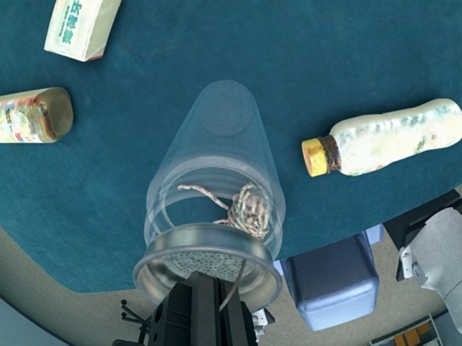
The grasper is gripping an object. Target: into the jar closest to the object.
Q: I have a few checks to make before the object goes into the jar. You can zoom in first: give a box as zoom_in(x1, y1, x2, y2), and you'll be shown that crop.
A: zoom_in(40, 70, 290, 320)
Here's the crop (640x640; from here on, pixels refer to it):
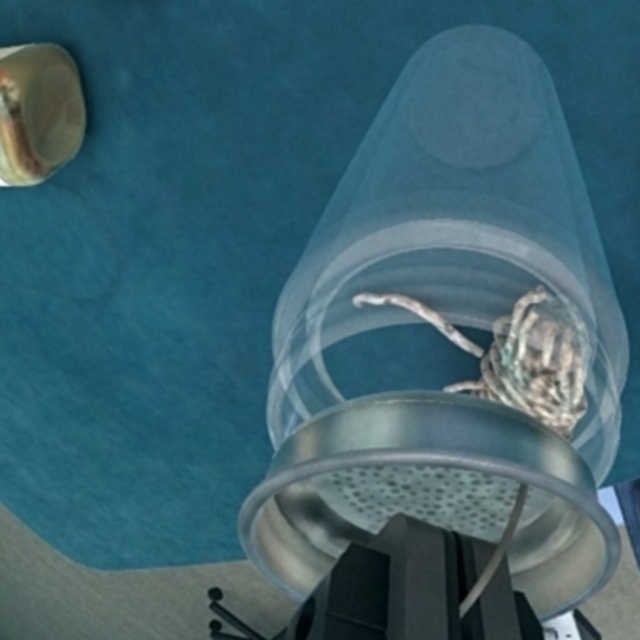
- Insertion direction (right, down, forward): [0.01, -0.53, 0.85]
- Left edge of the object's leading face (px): [291, 466]
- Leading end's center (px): [432, 482]
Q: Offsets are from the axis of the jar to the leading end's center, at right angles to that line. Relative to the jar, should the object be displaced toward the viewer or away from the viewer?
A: Away from the viewer
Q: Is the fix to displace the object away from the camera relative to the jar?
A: Yes
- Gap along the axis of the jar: 0.82 cm
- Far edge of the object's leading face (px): [426, 550]
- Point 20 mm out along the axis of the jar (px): [430, 559]
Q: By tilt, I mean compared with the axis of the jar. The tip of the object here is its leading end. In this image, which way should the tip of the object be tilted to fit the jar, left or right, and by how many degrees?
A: Right, 2 degrees
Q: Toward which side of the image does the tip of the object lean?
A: Left
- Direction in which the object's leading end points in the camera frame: [-0.01, -0.56, 0.83]
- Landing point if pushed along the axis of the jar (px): [436, 441]
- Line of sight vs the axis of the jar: 50°
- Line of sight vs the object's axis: 54°
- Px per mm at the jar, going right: 6.2
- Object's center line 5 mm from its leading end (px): [431, 509]
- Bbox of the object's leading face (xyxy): [290, 381, 577, 551]
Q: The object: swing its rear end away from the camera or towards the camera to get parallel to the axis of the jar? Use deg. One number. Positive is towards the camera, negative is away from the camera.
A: 2
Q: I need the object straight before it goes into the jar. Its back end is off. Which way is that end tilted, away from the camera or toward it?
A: Away from the camera.
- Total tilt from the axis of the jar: 2°
